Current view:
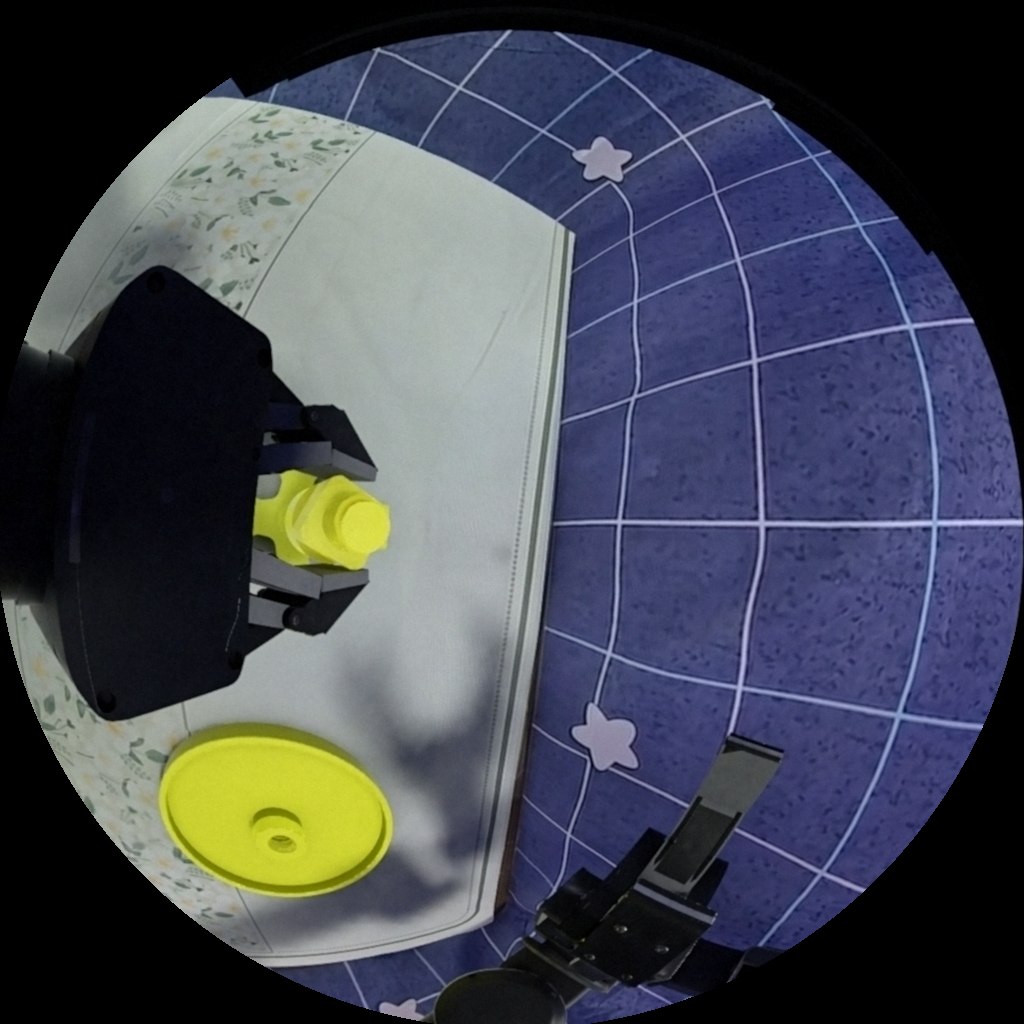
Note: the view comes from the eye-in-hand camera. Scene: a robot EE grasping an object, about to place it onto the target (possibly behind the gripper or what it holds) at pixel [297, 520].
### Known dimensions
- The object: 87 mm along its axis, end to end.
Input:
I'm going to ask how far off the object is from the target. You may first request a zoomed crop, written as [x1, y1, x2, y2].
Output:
[230, 450, 370, 590]
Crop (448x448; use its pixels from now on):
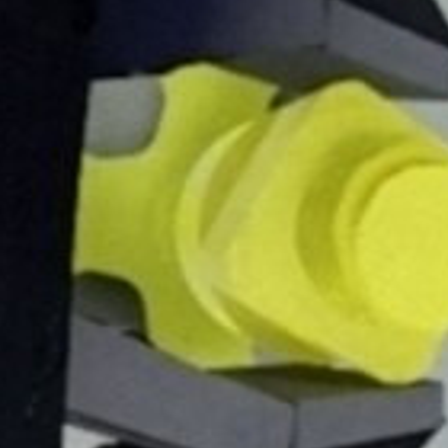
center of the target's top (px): [216, 226]
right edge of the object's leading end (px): [385, 231]
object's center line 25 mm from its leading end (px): [311, 232]
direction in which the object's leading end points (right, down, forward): [-0.68, 0.02, 0.74]
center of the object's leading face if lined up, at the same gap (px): [217, 226]
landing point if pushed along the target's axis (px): [281, 230]
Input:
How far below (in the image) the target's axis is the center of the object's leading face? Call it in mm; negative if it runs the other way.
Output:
0.6
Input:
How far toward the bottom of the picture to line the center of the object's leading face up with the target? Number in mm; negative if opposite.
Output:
-0.6
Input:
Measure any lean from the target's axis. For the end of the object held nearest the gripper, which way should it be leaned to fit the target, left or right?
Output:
left
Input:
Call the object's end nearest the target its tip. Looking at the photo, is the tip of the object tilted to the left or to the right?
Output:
To the left.
